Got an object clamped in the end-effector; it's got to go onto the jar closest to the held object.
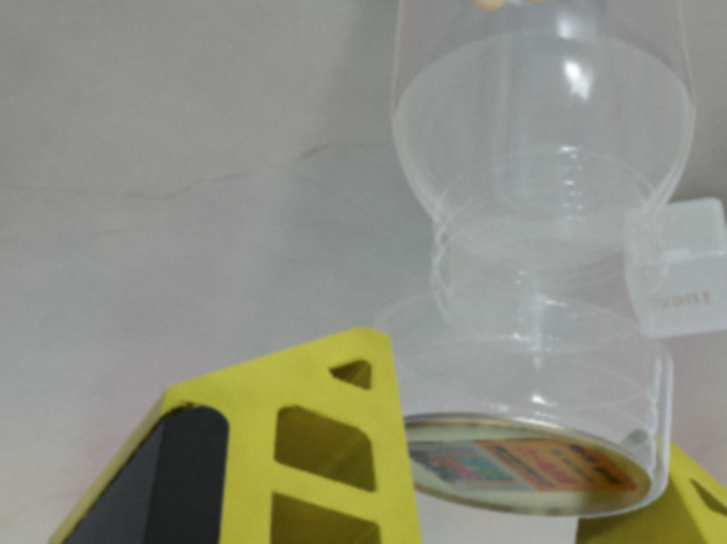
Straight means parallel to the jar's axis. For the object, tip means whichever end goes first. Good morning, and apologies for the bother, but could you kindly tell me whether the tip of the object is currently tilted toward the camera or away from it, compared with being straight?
Toward
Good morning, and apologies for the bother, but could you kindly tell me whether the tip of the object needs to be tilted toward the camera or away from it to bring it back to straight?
Away
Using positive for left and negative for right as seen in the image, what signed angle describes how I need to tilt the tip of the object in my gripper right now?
8°
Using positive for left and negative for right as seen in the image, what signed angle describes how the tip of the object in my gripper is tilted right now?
-8°
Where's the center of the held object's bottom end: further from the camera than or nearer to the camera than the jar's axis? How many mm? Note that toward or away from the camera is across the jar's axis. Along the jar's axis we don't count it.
Nearer, 11.6 mm
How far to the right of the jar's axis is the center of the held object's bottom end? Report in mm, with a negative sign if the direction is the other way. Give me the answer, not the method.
-4.3
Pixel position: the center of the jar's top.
[551, 300]
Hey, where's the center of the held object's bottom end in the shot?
[521, 355]
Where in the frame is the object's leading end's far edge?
[526, 408]
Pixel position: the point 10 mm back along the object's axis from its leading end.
[511, 431]
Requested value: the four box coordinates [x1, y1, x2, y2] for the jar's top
[436, 235, 666, 356]
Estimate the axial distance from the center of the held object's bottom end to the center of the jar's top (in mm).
14.9 mm
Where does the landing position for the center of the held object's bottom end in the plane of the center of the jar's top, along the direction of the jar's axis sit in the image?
[519, 257]
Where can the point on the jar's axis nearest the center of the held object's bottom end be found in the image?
[555, 395]
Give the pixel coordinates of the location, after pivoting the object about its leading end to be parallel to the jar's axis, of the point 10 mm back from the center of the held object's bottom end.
[523, 429]
